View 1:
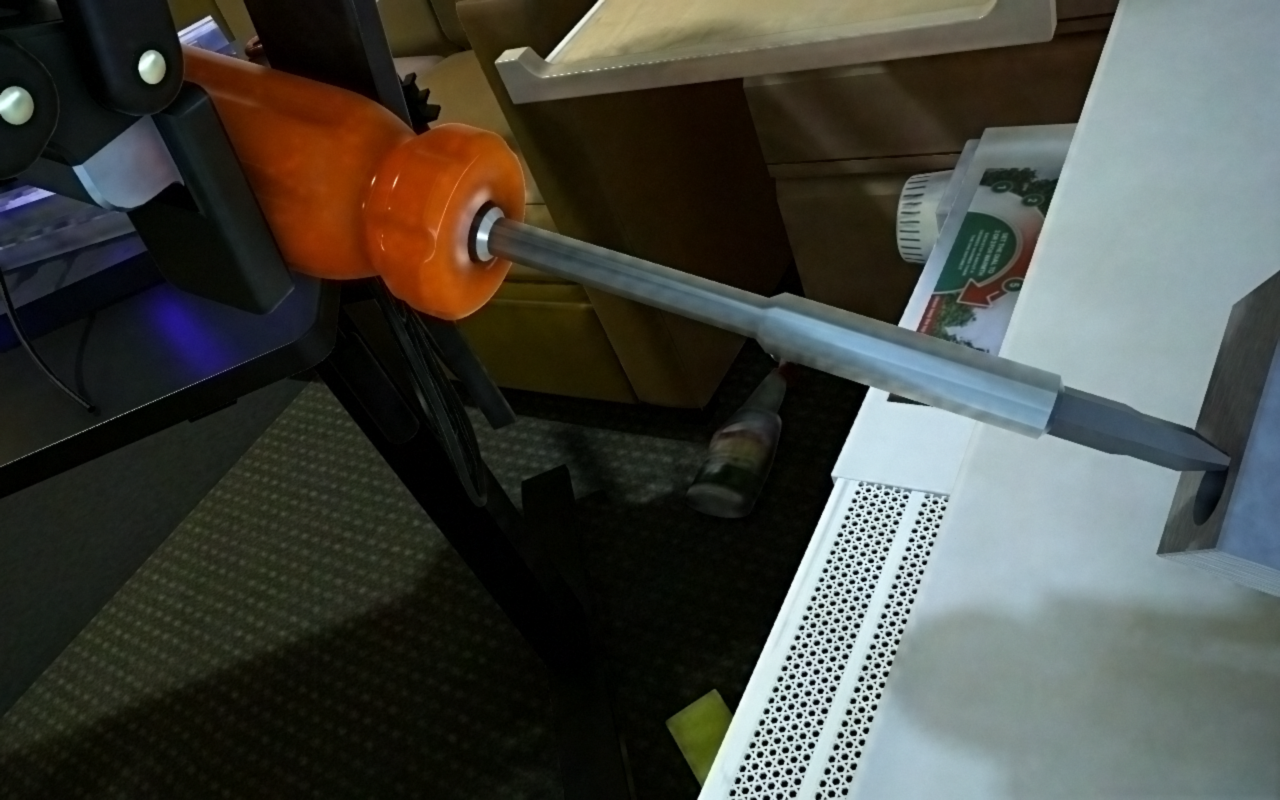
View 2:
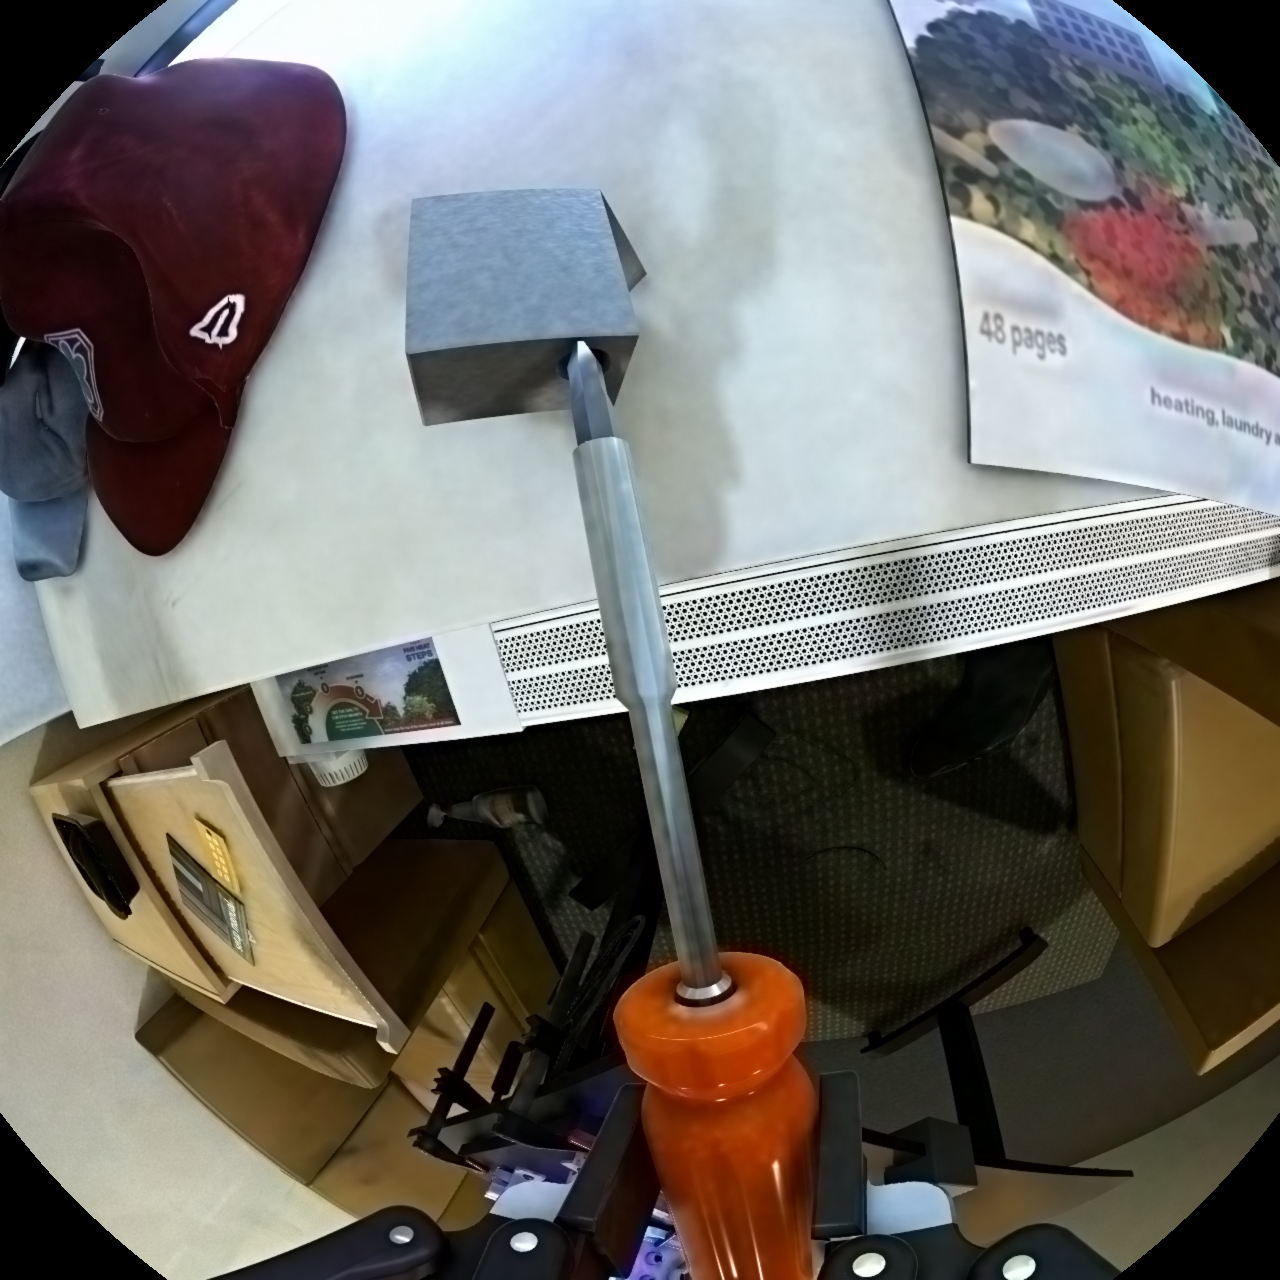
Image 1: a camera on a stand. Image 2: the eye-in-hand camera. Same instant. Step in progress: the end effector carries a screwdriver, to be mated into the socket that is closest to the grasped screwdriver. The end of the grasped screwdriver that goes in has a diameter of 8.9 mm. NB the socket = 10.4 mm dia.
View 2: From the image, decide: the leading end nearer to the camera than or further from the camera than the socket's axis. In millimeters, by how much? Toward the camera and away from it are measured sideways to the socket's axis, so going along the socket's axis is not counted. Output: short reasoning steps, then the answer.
View 2: leading end at (580,344), socket at (584,365)
View 1: leading end at (1227,462), socket at (1210,488)
Let g be the gap along the axis, d the offset away from view 2's camera, and s the offset to the right in view 2
s ≈ 0.0 mm
In view 2 it looks -3.8 mm out along the axis: 0.81 g + 0.58 d = -3.8
In view 1 it looks -0.7 mm out along the axis: 0.97 g + 0.24 d - 0.11 s = -0.7
Solving: g = 1.4 mm, d = -8.5 mm
=> nearer, 8.5 mm
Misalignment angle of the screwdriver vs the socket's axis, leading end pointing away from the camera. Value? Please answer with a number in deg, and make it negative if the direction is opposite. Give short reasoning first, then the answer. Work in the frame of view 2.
If it were straight, the screwdriver would be seen about 52° from end-on
It's seen about 52° from end-on
Its back end leans 52 - 52 = 0°
=> 0
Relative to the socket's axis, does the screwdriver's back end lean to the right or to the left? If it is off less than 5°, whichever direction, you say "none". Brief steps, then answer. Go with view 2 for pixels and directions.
Leading end at (580,344)
50 mm back along its center line: (634,629)
If it were straight, that would be at (636,629)
The difference has a component of 1.9 px to the left
At about 7.03 px/mm, that's 1.9 / 7.03 = 0.3 mm
Its back end leans asin(0.3 / 50) = 0° that way
=> none
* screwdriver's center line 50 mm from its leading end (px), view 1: (838,341)
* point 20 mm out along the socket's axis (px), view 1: (1054,439)
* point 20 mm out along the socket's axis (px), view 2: (602,457)
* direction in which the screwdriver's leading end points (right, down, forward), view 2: [-0.19, -0.98, 0.12]
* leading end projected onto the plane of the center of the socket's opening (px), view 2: (578,338)
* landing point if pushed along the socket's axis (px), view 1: (1238,466)
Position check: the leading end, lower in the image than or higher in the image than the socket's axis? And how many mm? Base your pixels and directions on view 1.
higher, 3.7 mm
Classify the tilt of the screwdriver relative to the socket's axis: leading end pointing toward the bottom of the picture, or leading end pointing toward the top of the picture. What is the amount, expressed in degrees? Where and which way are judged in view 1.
0°
